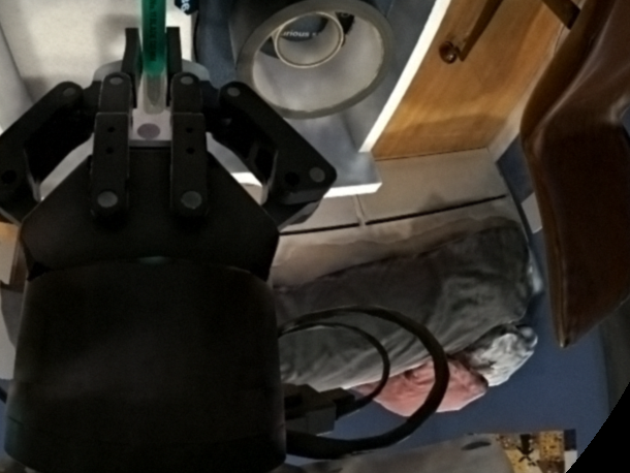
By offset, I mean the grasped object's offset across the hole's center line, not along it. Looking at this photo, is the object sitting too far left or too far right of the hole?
It's sitting too far right.
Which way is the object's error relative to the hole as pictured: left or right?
Right
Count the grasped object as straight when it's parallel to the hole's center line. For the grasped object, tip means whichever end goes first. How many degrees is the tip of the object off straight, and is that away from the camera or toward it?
8°, away from the camera
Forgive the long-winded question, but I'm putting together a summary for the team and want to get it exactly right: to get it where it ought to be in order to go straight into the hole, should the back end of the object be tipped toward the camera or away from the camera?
Away
